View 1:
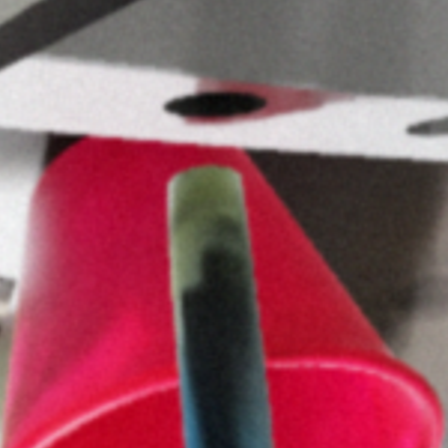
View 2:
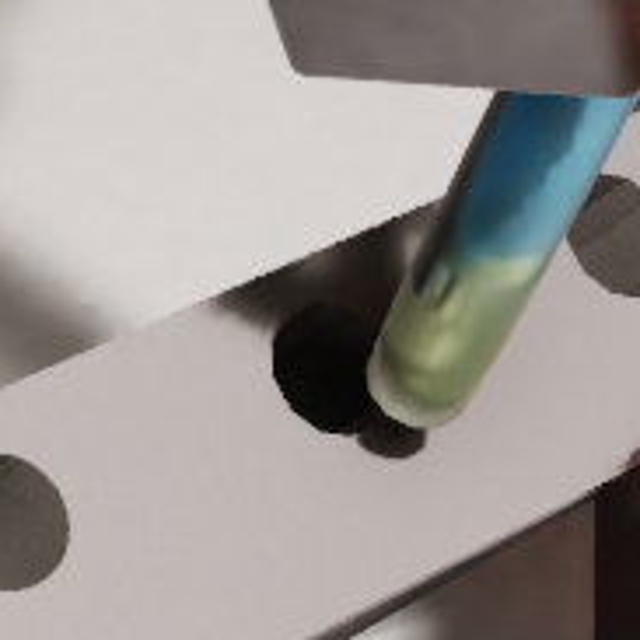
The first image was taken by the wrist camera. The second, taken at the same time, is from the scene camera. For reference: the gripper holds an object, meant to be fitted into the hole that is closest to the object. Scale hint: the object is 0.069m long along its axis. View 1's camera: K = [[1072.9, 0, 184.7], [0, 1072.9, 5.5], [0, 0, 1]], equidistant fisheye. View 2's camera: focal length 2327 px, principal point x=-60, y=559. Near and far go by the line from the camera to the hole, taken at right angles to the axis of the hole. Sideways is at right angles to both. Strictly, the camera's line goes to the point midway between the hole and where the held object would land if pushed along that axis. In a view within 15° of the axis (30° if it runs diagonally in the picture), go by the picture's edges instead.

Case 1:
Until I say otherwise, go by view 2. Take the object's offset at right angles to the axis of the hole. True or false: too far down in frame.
True

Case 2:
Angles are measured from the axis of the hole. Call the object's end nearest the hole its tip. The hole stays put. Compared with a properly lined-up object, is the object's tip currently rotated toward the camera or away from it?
The tip is rotated 2° away from the camera.

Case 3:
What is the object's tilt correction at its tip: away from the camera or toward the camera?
The tip needs 2° toward the camera.

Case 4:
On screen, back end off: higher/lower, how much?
Higher, 17°

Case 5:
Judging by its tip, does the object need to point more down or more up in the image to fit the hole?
up

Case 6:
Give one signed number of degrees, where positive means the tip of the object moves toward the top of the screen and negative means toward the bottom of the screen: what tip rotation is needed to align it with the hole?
17
